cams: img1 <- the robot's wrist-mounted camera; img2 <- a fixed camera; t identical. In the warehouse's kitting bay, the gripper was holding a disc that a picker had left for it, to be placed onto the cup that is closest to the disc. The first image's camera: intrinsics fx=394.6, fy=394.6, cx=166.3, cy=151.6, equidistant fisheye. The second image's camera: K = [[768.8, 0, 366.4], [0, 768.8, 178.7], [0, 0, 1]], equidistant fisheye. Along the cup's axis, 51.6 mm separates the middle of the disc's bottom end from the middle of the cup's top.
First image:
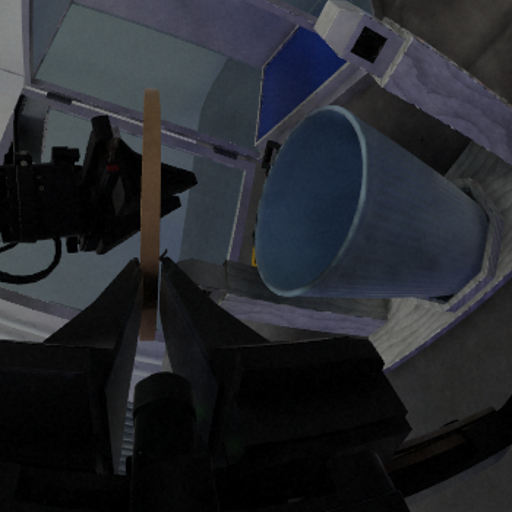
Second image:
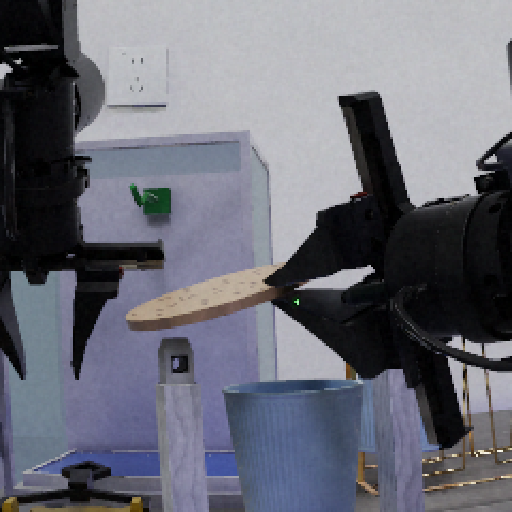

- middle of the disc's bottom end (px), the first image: (154, 214)
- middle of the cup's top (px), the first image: (300, 197)
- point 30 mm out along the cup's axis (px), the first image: (237, 177)
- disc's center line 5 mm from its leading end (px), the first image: (143, 214)
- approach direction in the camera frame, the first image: [0.94, 0.30, 0.16]
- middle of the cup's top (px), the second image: (292, 385)
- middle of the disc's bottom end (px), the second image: (221, 299)
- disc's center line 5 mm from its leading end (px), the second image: (219, 290)
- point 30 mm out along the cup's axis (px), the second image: (290, 334)
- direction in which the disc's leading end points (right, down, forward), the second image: [0.26, 0.96, 0.05]
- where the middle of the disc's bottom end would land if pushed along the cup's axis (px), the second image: (226, 389)
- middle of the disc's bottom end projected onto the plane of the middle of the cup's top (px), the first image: (255, 242)

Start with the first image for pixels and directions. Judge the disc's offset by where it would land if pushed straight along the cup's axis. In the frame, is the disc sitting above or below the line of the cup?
Below

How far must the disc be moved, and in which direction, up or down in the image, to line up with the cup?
24.8 mm up

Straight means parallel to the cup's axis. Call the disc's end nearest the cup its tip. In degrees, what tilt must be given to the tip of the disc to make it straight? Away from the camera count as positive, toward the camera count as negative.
+7°

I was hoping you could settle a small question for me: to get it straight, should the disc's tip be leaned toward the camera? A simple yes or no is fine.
No

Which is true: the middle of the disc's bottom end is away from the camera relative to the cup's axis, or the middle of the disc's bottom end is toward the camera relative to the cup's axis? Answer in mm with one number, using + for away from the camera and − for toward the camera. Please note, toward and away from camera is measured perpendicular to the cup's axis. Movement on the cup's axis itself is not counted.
30.0

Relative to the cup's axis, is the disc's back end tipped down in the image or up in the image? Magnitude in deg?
down, 16°

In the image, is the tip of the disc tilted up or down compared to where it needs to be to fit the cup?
up

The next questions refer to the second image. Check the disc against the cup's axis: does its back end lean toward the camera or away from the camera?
toward

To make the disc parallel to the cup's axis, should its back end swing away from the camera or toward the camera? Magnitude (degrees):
away, 11°

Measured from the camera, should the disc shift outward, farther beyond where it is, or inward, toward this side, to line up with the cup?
Outward
